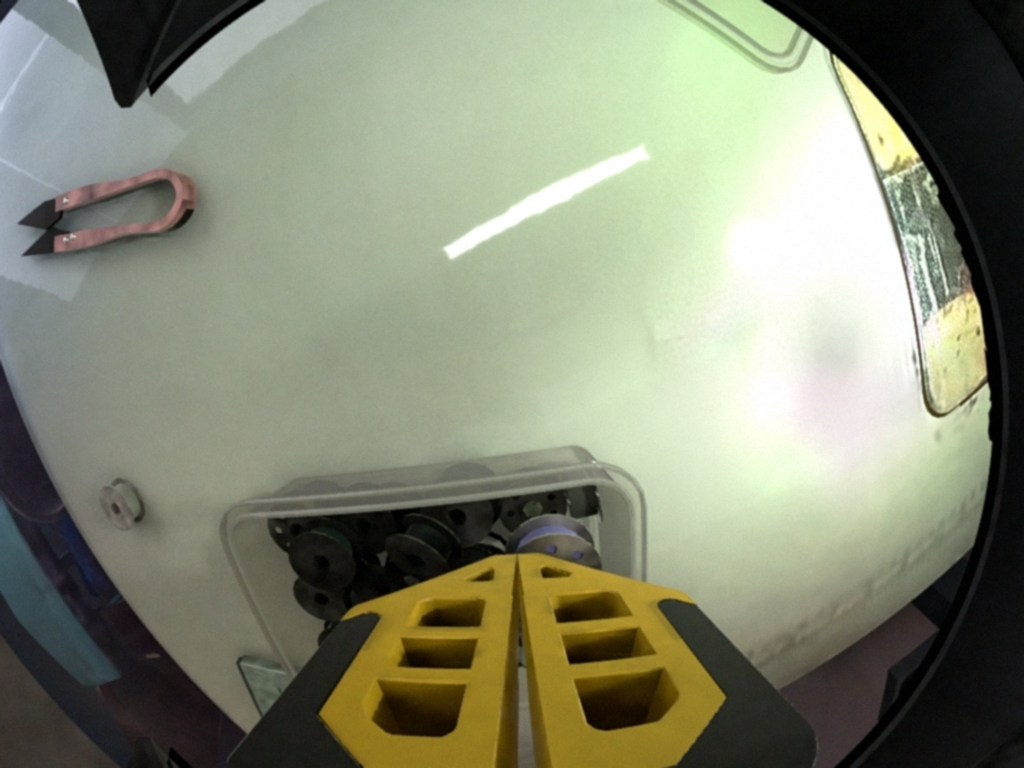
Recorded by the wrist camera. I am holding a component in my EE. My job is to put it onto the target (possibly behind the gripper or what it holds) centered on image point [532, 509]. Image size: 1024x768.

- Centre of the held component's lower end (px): (550,553)
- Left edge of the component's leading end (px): (505,560)
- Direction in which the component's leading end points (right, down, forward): [-0.04, -0.22, 0.98]
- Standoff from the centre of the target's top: 0.0338 m
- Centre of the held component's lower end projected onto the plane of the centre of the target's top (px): (538,489)
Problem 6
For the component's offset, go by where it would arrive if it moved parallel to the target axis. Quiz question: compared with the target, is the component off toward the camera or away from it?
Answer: Toward it
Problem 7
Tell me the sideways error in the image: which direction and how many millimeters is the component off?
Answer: Right, 2.6 mm
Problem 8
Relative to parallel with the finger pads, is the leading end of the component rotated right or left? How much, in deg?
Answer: Unclear from this view: somewhere between 21° left and 16° right. I'd look again from closer, or from another side.
